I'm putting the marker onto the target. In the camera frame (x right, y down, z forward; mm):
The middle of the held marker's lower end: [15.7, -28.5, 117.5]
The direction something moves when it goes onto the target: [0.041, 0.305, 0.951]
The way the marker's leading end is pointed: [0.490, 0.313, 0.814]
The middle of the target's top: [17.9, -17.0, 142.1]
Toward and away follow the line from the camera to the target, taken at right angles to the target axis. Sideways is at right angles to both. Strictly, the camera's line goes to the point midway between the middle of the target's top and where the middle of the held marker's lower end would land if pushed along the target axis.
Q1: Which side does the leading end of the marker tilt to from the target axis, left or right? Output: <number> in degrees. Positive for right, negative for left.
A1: 27.0

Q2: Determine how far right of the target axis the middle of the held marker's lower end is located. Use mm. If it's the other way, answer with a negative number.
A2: -2

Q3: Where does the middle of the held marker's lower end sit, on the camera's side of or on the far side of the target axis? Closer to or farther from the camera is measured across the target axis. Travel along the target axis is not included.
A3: far side
